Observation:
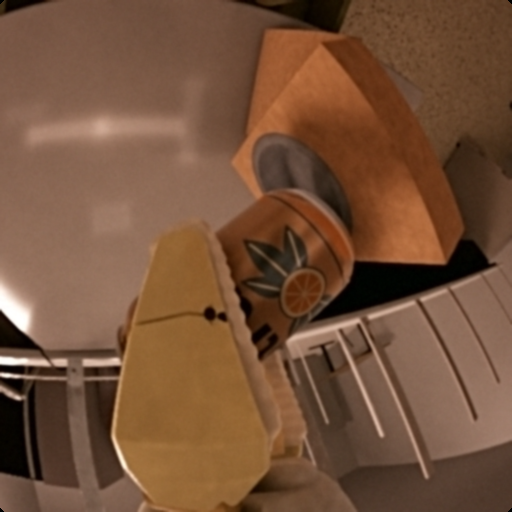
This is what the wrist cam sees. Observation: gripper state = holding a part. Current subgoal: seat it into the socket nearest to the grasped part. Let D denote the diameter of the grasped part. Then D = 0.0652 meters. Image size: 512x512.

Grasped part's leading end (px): (318, 228)
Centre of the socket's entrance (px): (296, 196)
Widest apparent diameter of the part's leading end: 97 px
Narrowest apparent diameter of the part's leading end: 41 px
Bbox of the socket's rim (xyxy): [258, 143, 342, 242]
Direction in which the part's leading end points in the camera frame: [0.76, -0.63, 0.17]
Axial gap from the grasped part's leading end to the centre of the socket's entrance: 5.0 mm
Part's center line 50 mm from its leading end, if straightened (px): (248, 287)
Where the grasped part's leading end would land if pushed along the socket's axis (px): (324, 223)
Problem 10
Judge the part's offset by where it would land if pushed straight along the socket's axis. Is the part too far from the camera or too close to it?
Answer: Too close to the camera, by 5.5 mm.
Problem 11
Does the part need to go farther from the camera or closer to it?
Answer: Farther from the camera, by 5.5 mm.
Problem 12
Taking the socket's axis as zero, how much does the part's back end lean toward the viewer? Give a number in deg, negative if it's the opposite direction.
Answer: -4
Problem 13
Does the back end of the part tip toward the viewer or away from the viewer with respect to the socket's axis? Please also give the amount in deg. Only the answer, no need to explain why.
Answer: Away, 4 deg
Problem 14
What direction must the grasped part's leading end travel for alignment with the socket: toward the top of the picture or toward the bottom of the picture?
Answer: Up
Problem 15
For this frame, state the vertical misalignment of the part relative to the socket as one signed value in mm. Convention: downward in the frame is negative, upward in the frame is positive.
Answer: -22.3 mm
